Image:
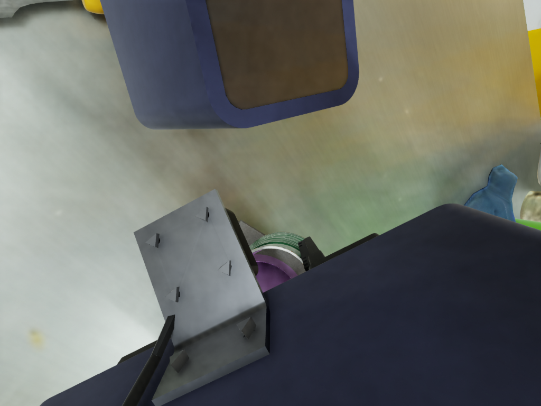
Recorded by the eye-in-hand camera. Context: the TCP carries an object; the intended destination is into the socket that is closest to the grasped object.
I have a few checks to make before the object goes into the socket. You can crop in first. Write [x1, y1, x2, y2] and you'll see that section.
[140, 150, 390, 400]
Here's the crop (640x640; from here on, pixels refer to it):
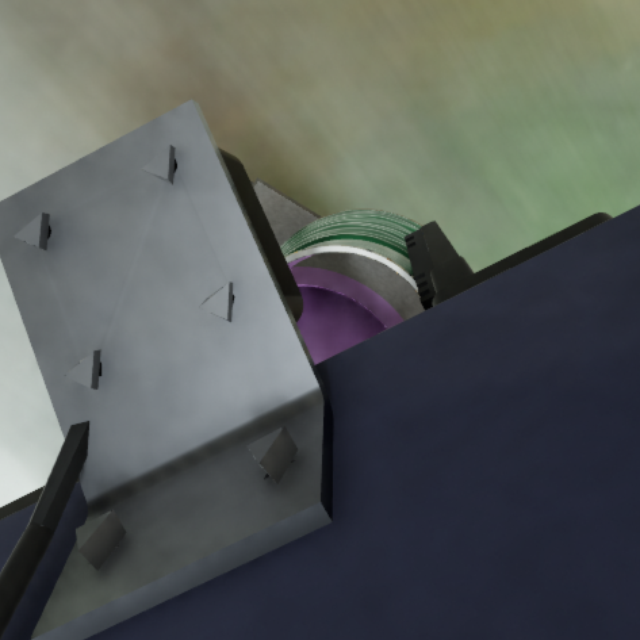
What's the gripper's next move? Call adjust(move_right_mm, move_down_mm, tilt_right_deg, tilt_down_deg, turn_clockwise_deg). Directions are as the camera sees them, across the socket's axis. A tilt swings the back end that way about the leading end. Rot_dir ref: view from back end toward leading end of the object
adjust(-17.6, 19.9, 6, -6, 0)
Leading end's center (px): x=365, y=323
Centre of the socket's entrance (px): x=298, y=400
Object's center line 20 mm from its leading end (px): x=356, y=334
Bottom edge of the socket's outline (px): x=297, y=523
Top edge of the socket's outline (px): x=299, y=284
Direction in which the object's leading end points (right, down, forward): [0.14, 0.10, 0.99]
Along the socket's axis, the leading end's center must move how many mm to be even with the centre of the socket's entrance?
Can't tell exactly when looking along the axis: probably 3 to 27 mm. A look from the side would settle it.
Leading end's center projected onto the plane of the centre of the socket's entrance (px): x=364, y=322
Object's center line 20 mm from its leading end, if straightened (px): x=365, y=324
